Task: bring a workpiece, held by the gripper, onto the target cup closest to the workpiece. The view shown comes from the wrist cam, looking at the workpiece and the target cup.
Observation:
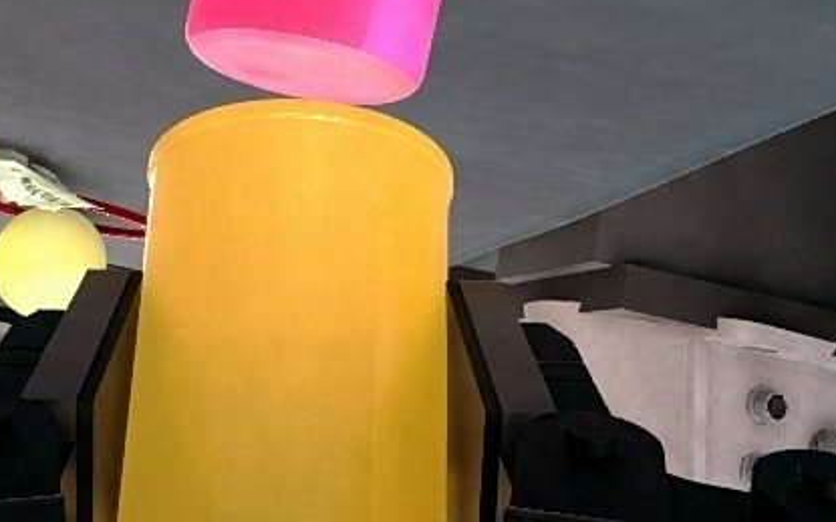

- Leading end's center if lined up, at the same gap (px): [284, 154]
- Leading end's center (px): [301, 175]
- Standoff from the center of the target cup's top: 9.7 mm
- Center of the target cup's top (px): [300, 73]

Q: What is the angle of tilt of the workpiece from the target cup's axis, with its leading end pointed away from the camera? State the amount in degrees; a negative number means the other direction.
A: +18

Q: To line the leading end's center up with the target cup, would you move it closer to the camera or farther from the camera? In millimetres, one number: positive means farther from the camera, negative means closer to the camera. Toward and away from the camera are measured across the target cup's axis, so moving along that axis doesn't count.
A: -11.5

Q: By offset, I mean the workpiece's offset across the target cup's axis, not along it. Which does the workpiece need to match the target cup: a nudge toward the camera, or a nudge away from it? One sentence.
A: It needs a nudge toward the camera.
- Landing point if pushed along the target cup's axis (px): [316, 100]
